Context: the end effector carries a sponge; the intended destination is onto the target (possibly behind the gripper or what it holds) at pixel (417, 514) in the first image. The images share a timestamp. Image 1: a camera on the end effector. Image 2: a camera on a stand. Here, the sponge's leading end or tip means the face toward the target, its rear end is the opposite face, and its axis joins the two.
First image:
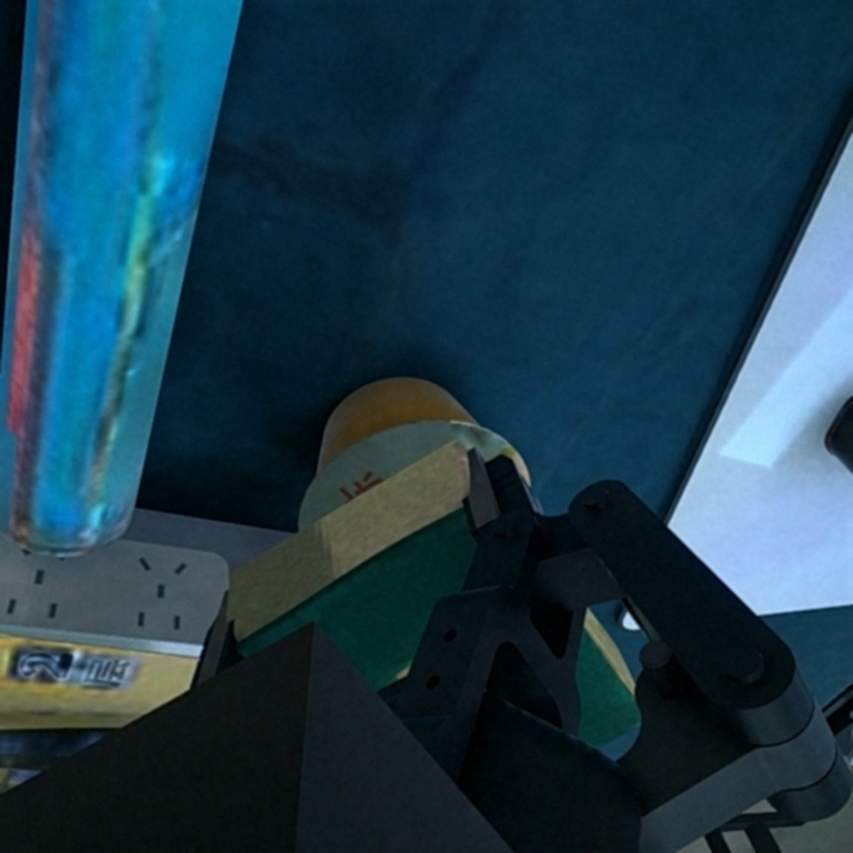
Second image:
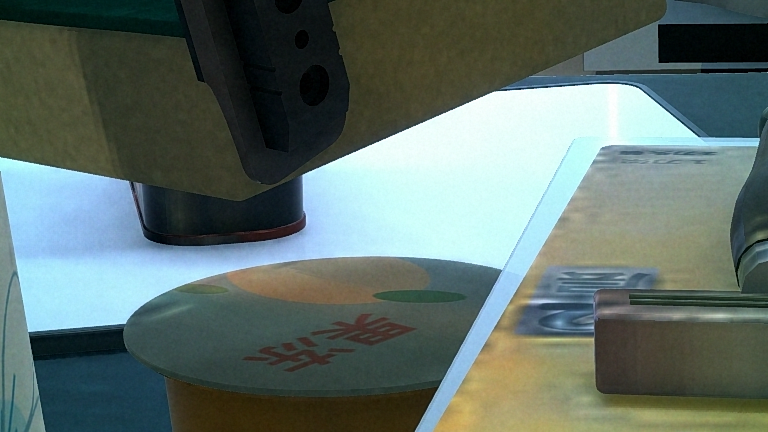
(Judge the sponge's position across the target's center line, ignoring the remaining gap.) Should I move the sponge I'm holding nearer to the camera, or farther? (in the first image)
I should move it farther.

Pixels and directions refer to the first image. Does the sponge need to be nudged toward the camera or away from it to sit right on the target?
Away from it

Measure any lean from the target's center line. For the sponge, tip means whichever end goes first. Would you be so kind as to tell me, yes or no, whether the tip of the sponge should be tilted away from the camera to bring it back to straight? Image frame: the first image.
No
